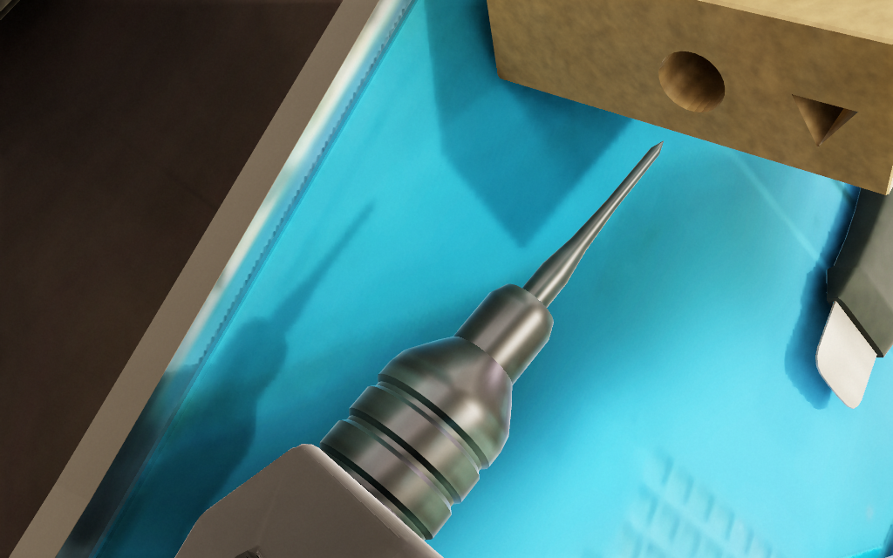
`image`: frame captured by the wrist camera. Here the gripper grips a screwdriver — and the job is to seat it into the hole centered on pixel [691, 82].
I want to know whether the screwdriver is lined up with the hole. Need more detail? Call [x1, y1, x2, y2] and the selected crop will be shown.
[393, 0, 893, 500]
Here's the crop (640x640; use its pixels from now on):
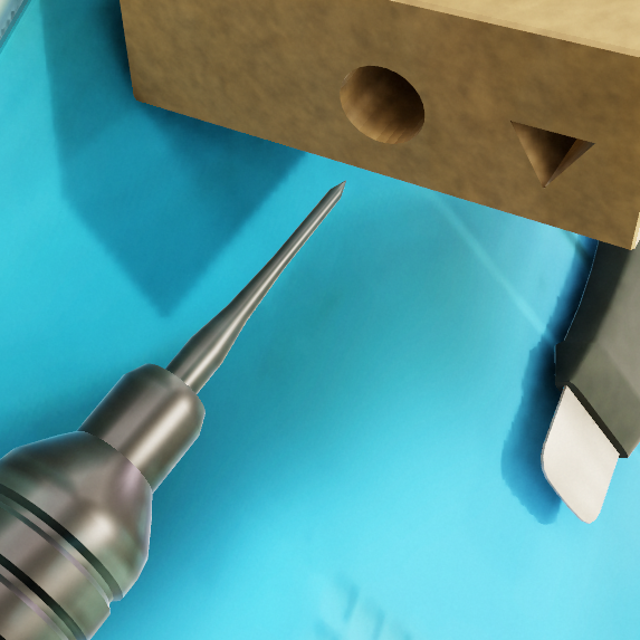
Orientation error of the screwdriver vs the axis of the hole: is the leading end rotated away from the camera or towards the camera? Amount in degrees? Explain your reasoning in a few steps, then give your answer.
If it were straight, the screwdriver would be seen about 48° from end-on
It's seen about 58° from end-on
Its rear end leans 58 - 48 = 10° away from the camera, so its leading end points towards the camera
Final answer: towards, 10°
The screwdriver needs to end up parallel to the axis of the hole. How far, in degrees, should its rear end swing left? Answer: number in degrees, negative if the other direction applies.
-1
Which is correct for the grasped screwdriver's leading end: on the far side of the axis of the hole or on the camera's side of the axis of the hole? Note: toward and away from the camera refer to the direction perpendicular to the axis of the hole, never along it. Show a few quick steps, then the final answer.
Leading end at x=346, y=180, hole at x=381, y=105
Gap along the axis ≈ 19.8 mm
Pushed straight in, it lands at x=438, y=64
Its miss has a component of 67.7 px towards the camera
Scale that way ≈ 7.36 px/mm
Offset = 67.7 / 7.36 = 9.2 mm
Final answer: camera's side
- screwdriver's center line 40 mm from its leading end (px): x=83, y=500
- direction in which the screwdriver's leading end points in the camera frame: [0.62, -0.72, 0.31]
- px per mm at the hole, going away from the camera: 6.9
